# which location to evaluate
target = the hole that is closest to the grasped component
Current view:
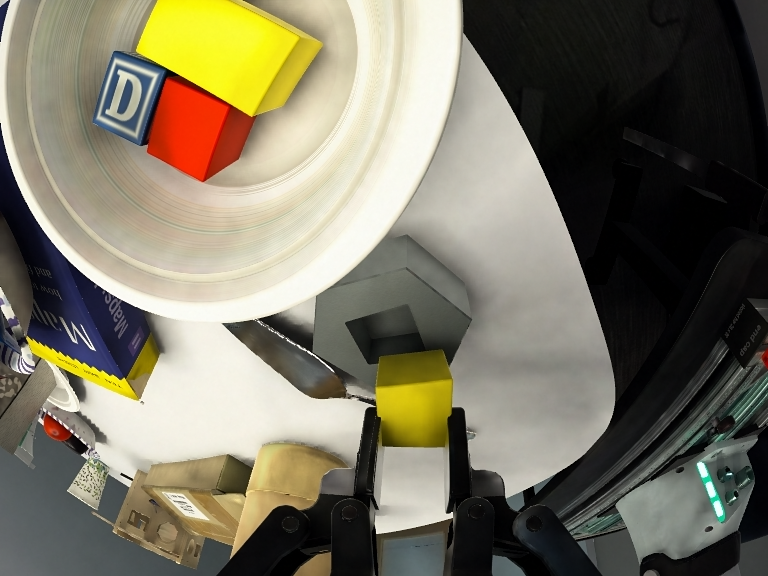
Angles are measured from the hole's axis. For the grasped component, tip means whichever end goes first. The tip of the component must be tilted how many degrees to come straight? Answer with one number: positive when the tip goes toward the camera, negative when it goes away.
+25°

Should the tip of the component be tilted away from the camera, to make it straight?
No

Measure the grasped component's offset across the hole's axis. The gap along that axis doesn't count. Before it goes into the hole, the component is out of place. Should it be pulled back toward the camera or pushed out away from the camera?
Pulled back

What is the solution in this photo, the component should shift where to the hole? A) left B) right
A

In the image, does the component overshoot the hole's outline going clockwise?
Yes.

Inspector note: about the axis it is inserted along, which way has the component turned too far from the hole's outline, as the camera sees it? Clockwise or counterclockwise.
clockwise

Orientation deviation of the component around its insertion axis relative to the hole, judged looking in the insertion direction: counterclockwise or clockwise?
clockwise
